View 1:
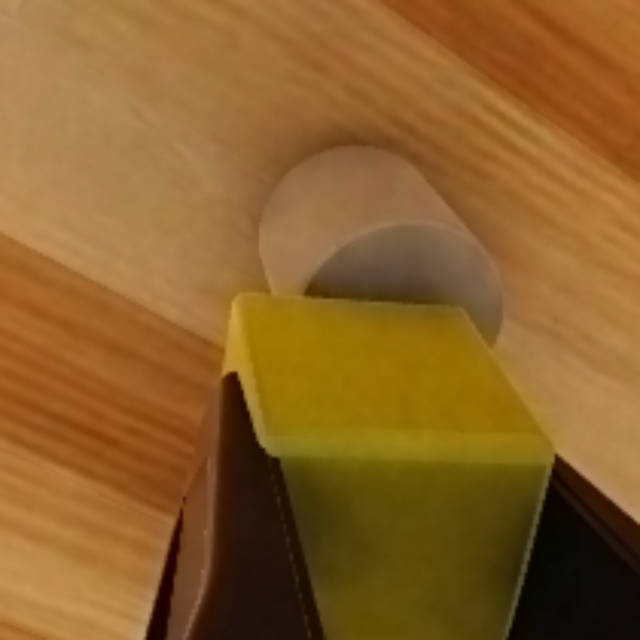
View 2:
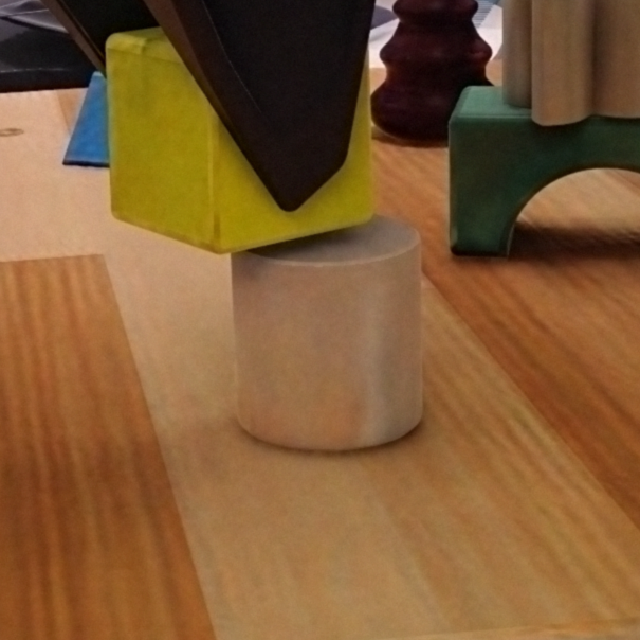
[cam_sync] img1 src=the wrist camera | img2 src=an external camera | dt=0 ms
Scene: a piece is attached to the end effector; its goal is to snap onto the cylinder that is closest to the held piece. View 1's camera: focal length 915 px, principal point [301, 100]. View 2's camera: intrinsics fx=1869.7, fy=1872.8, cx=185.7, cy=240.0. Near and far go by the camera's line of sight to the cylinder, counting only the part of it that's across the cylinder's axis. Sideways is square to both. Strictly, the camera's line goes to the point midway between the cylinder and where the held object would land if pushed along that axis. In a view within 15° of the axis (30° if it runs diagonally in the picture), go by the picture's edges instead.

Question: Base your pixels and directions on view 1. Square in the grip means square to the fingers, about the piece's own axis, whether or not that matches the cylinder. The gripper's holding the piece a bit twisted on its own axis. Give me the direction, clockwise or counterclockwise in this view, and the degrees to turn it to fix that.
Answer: Clockwise, 5°

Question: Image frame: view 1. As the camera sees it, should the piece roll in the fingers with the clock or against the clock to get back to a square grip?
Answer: with the clock

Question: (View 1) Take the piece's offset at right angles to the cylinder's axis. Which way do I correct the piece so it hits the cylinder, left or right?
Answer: right

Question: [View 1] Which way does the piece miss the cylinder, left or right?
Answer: left

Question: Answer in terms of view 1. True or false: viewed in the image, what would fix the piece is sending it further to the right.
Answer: True

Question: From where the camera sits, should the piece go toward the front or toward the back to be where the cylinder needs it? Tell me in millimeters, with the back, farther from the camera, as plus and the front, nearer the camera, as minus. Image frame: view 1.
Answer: -4.3 mm

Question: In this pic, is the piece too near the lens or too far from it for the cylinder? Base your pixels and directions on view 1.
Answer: Too far
